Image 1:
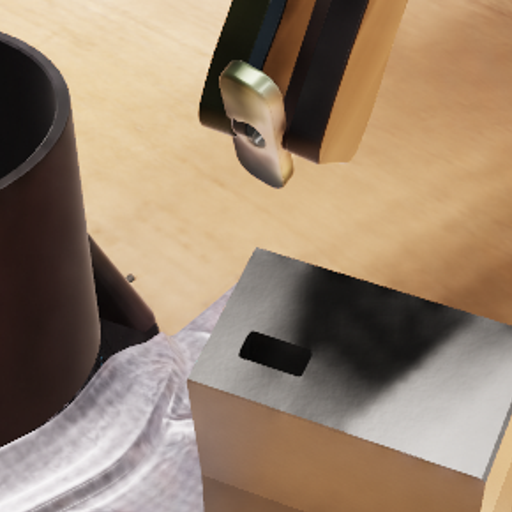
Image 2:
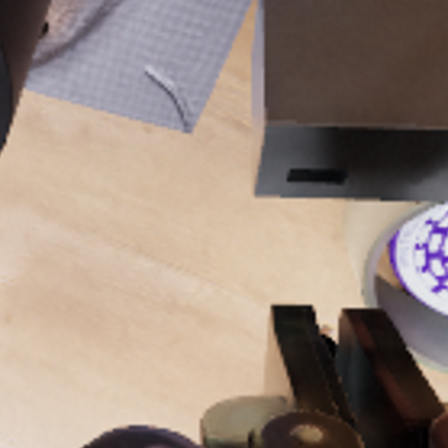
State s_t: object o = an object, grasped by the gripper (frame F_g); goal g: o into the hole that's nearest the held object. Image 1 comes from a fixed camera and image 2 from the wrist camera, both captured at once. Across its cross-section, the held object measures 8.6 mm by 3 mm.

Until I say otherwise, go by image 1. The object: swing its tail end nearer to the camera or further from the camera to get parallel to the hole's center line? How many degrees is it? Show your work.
Leading end at (267, 175)
20 mm back along its center line: (253, 103)
If it were straight, that would be at (261, 78)
The difference has a component of 21.7 px nearer to the camera
At about 5.65 px/mm, that's 21.7 / 5.65 = 3.8 mm
Its tail end leans asin(3.8 / 20) = 11° that way, so its leading end points further from the camera
Answer: further, 11°
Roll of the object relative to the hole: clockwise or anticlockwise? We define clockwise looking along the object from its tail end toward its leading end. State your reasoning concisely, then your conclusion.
Across its leading end, its midline runs from (261, 182) to (273, 167)
Matched to the hole, that would run from (263, 183) to (271, 166)
So it's rolled about 14° clockwise
Answer: clockwise
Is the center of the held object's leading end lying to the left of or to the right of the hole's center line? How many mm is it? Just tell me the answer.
right, 0.6 mm
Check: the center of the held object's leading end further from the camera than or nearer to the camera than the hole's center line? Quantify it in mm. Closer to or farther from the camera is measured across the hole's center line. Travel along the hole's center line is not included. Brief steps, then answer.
Image 1: leading end at (267, 175), hole at (275, 353)
Image 2: leading end at (312, 333), hole at (317, 176)
Let g be the gap along the axis, d the offset away from image 1's camera, and s the offset to the right in image 1
s ≈ 0.6 mm
In image 1 it looks 25.7 mm out along the axis: 0.54 g + 0.84 d = 25.7
In image 2 it looks 25.6 mm out along the axis: 0.89 g - 0.44 d - 0.13 s = 25.6
Solving: g = 33.4 mm, d = 9.1 mm
Answer: further, 9.1 mm
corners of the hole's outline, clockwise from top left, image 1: (250, 329), (314, 350), (301, 378), (236, 356)
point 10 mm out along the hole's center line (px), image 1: (273, 318)
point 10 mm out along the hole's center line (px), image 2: (320, 225)
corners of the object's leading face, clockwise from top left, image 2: (288, 333), (294, 331), (336, 333), (328, 335)
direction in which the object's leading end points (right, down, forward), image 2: [0.02, -0.94, 0.33]
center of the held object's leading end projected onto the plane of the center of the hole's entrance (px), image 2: (304, 154)
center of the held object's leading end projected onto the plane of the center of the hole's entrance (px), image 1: (275, 306)
